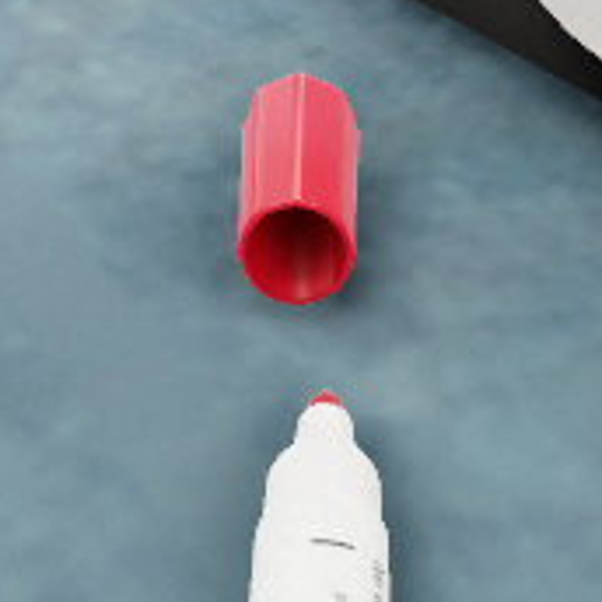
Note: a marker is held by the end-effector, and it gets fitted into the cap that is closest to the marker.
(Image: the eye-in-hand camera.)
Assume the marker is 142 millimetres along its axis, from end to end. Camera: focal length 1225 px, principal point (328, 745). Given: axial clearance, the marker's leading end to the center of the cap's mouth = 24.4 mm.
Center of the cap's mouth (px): (296, 254)
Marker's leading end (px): (326, 395)
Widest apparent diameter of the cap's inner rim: 102 px
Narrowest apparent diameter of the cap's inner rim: 92 px
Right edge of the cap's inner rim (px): (346, 256)
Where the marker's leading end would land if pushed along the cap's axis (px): (327, 278)
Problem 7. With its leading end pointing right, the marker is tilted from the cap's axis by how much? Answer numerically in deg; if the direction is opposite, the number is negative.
1
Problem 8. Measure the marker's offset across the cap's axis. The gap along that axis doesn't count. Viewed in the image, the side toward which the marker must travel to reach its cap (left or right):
Left
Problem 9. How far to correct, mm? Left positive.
4.2 mm
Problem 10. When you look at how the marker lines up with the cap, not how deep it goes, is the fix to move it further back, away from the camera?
No
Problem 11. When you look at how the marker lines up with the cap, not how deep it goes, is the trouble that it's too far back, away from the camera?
Yes
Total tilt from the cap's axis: 2°
